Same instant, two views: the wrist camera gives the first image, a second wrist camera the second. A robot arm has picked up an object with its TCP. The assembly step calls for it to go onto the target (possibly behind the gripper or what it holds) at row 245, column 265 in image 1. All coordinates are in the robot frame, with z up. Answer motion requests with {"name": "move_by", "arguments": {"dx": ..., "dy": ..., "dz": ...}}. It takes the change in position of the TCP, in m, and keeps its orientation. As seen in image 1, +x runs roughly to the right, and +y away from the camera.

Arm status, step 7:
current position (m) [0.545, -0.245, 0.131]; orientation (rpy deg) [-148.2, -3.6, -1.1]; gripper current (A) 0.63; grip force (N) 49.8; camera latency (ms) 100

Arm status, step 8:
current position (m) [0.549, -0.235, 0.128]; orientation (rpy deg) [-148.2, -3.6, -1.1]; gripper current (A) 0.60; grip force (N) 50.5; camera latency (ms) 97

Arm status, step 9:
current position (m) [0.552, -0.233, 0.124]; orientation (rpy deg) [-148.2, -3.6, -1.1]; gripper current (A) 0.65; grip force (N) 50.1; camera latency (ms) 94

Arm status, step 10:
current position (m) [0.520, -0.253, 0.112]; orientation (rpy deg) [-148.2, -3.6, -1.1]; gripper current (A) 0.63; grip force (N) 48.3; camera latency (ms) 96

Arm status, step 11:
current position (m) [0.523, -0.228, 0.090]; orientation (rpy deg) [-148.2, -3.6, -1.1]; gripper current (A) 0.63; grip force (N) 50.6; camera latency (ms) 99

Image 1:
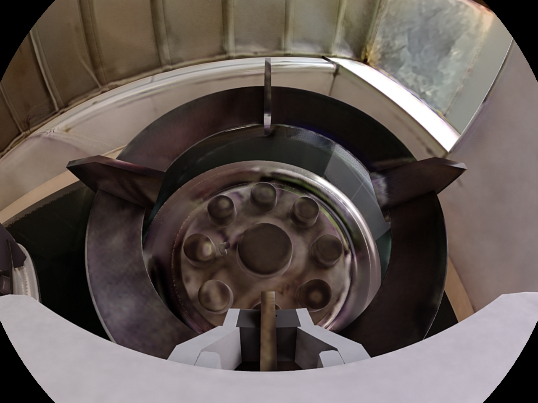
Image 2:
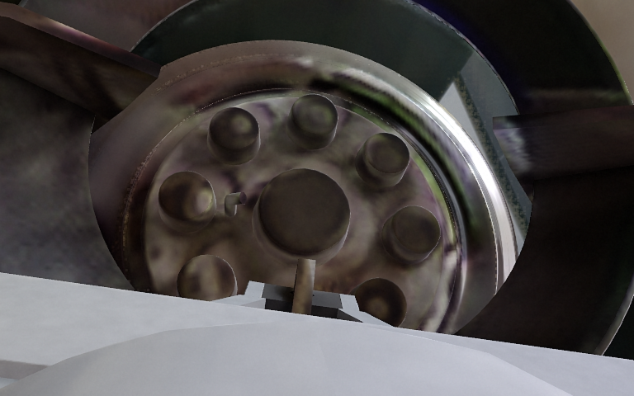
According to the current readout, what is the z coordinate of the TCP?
0.090 m

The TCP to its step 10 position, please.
{"name": "move_by", "arguments": {"dx": -0.003, "dy": -0.025, "dz": 0.022}}

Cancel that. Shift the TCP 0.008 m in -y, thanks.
{"name": "move_by", "arguments": {"dx": 0.000, "dy": -0.008, "dz": 0.000}}
